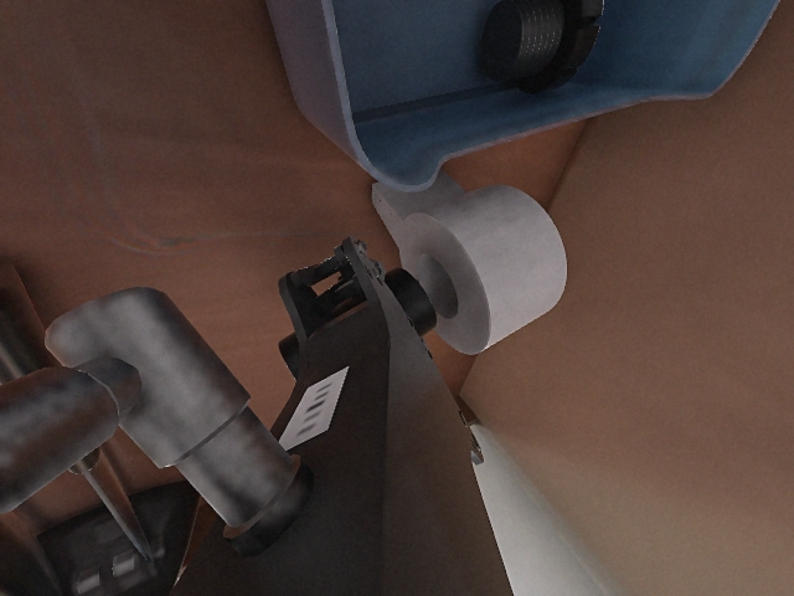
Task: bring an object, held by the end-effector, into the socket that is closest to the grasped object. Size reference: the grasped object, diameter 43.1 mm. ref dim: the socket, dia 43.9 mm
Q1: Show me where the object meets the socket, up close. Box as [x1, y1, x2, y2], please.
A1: [350, 210, 500, 360]
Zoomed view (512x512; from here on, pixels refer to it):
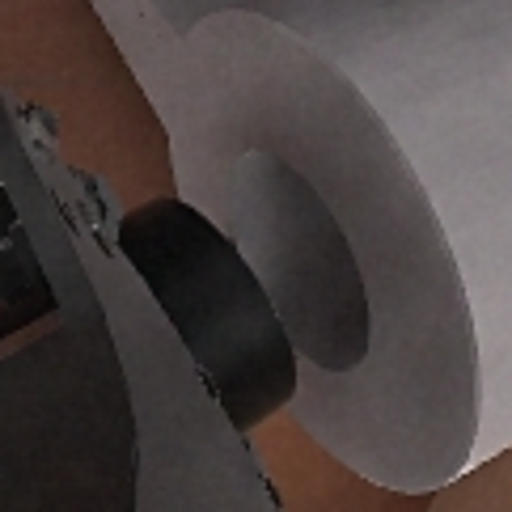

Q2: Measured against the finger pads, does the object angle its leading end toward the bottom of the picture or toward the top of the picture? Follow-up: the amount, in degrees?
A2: Hard to tell from this view: probably between 18° up and 11° down. I'd look again from closer, or from another side.

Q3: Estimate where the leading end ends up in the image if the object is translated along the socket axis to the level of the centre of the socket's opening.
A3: [299, 261]

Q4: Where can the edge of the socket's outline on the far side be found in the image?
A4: [252, 284]

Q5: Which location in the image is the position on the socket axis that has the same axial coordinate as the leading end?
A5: [211, 303]

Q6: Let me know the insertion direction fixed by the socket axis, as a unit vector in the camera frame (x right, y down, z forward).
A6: [0.87, -0.41, 0.29]

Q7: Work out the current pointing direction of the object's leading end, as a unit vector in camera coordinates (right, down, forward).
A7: [0.80, -0.52, 0.30]

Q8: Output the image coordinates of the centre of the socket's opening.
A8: [293, 264]

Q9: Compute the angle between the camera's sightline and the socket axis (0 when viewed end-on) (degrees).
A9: 65

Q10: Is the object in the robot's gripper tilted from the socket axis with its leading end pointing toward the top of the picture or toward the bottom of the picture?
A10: Up

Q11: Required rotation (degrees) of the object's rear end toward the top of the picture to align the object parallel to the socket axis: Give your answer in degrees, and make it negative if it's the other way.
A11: 7

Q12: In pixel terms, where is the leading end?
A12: [216, 301]

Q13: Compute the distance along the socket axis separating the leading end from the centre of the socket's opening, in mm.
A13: 17.5

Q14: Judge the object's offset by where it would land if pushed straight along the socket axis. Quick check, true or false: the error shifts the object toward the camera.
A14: True

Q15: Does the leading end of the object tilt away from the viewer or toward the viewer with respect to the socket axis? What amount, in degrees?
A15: 0°

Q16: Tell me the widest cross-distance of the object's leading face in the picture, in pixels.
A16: 249

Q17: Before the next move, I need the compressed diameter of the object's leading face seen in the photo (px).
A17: 86
